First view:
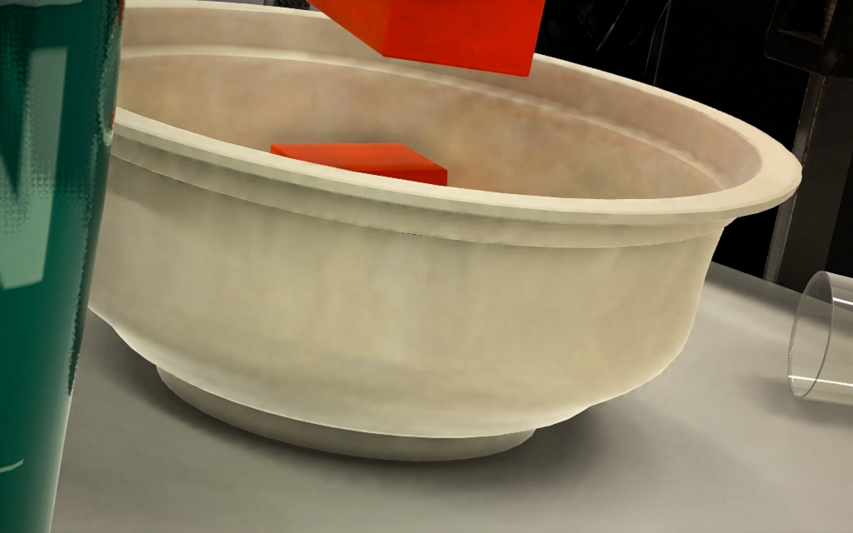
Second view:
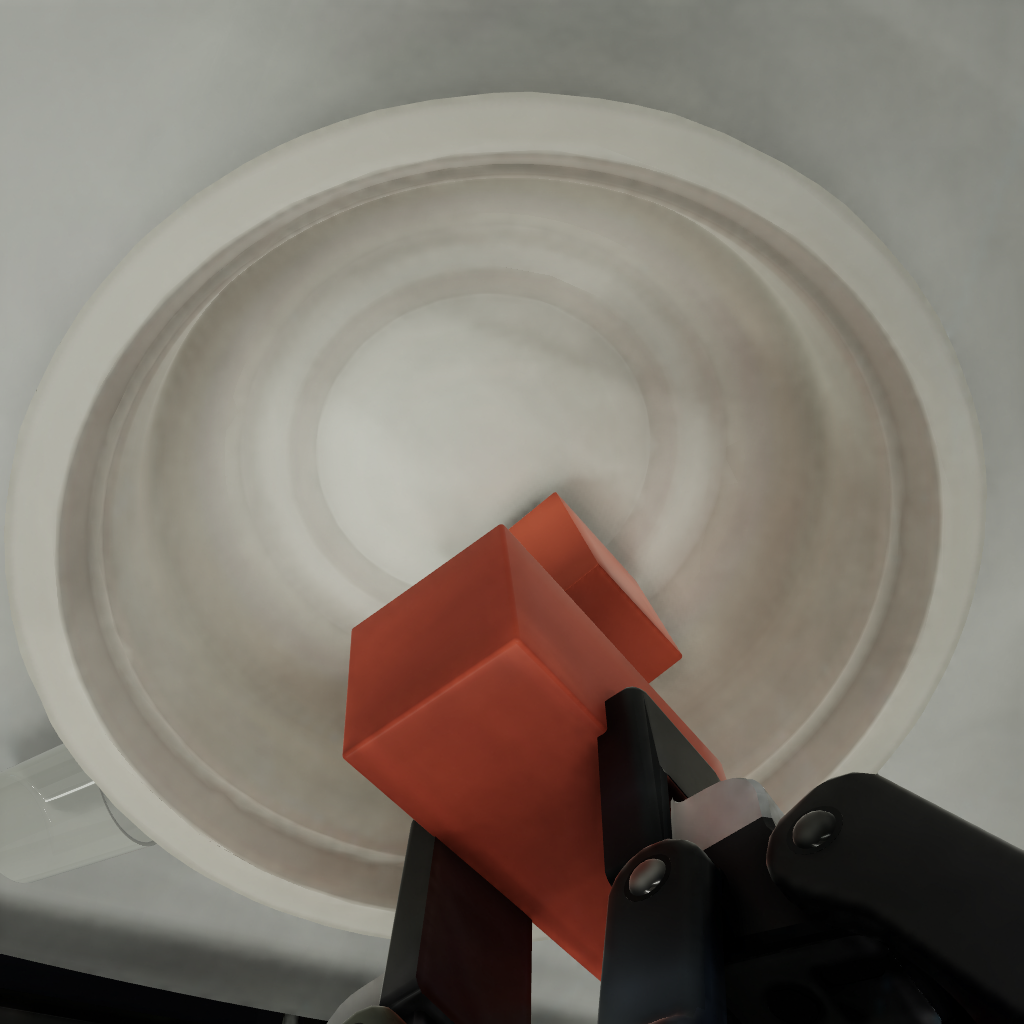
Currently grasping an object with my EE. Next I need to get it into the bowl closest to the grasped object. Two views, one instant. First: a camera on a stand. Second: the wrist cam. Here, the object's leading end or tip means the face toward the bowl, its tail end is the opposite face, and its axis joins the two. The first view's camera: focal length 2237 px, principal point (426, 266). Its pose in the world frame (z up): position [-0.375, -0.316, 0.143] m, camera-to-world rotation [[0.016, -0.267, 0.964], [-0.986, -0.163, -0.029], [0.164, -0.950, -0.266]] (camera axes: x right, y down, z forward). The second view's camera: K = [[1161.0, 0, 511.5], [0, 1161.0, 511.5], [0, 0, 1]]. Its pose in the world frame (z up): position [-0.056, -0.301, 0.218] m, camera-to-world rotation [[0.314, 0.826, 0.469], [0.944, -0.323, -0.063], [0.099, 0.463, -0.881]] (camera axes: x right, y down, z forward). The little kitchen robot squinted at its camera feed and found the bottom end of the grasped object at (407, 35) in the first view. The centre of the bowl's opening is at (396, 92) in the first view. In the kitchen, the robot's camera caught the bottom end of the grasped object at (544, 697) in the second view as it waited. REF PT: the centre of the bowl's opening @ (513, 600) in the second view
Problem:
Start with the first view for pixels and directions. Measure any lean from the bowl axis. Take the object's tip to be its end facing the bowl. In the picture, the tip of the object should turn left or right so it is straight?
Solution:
right
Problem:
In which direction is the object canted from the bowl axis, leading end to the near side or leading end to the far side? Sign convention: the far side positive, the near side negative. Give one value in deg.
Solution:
-1.3
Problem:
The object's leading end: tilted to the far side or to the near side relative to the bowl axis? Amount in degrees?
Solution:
Near side, 1.3 degrees
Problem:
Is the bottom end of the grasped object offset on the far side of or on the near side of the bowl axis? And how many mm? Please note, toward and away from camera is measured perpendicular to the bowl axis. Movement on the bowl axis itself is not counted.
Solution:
Far side, 13.5 mm
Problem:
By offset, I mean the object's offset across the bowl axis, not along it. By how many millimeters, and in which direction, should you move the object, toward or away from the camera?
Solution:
13.5 mm toward the camera
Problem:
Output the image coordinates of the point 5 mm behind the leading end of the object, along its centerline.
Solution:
(412, 10)
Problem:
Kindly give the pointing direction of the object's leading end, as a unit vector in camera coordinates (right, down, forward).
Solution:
[-0.20, 0.95, 0.24]
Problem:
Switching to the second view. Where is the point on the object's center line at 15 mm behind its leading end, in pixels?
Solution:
(554, 761)
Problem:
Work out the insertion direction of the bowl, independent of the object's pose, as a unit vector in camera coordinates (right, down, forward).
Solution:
[-0.10, -0.46, 0.88]
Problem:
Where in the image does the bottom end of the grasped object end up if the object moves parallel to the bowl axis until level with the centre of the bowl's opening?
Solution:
(537, 665)
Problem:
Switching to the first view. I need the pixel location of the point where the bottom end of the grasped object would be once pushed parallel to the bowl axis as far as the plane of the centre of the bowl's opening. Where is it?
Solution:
(399, 79)
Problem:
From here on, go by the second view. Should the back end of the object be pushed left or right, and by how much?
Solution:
Right, 1.9°
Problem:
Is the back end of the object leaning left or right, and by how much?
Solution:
Left, 1.9°
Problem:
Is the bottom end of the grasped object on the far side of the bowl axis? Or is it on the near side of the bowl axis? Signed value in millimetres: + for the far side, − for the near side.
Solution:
13.3
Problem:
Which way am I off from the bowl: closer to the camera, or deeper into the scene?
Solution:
Deeper into the scene.
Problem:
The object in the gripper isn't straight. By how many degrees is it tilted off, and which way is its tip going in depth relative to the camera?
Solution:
1.6°, tip toward the camera
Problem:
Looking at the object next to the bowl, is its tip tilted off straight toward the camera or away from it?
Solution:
Its tip is tilted off toward the camera.
